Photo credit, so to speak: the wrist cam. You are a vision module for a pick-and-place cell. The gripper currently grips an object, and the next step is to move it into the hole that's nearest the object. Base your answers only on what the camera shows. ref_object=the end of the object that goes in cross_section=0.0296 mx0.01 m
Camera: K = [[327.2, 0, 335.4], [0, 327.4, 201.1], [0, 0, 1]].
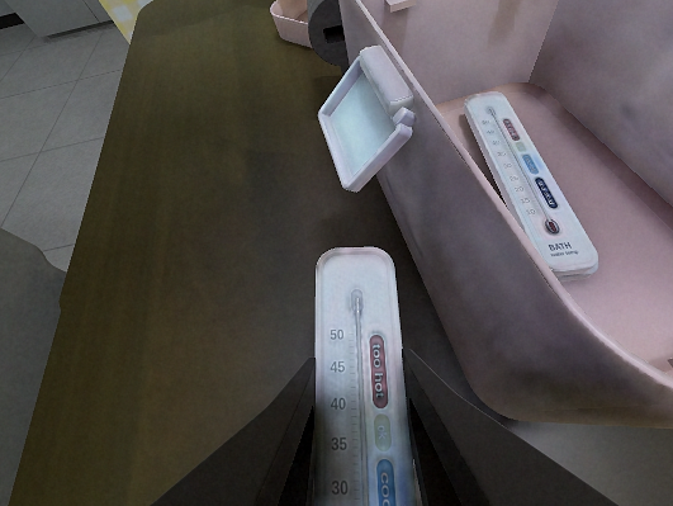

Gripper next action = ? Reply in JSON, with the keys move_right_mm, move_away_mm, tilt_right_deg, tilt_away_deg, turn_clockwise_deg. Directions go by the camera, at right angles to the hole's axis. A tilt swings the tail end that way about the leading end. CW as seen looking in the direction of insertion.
{"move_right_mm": 11.5, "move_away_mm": 0.4, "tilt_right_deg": 4, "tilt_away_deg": -10, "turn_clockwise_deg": -6}
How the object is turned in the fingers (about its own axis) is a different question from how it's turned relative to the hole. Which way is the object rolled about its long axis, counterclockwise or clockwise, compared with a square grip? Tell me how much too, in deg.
clockwise, 1°
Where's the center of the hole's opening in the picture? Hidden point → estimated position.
[346, 32]
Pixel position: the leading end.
[354, 250]
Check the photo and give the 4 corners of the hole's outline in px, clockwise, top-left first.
[322, 28], [367, 19], [369, 35], [325, 44]
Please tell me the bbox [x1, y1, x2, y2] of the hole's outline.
[322, 19, 369, 44]
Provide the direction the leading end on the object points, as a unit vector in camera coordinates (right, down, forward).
[-0.02, -0.91, 0.42]
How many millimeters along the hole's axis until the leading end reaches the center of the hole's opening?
163.4 mm
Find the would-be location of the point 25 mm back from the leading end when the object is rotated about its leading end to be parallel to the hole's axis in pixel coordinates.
[361, 314]
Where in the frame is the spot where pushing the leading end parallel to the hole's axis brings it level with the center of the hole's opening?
[329, 34]
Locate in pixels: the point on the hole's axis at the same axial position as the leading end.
[383, 246]
